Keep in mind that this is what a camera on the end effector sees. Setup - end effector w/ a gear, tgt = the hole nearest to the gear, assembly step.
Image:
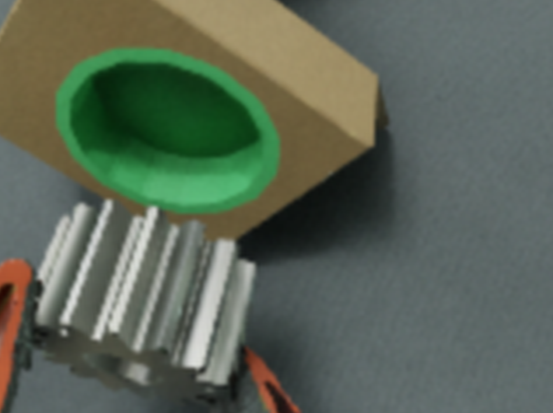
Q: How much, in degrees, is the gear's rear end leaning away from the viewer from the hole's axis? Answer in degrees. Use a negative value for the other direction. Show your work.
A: If it were straight, the gear would be seen about 58° from end-on
It's seen about 66° from end-on
Its rear end leans 66 - 58 = 8° away from the viewer, so its leading end points toward the viewer
=> 8
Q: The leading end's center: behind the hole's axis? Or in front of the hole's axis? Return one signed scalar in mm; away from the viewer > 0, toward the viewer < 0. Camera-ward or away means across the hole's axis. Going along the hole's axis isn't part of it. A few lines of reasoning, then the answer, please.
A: Leading end at (158,256), hole at (164,139)
Gap along the axis ≈ 23.2 mm
Pushed straight in, it lands at (185,173)
Its miss has a component of 24.7 px away from the viewer
Scale that way ≈ 2.9 px/mm
Offset = 24.7 / 2.9 = 8.5 mm
=> 8.5
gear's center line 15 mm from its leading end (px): (137,321)
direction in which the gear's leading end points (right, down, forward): [0.25, -0.78, 0.58]
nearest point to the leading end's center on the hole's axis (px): (133,223)
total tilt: 8 degrees
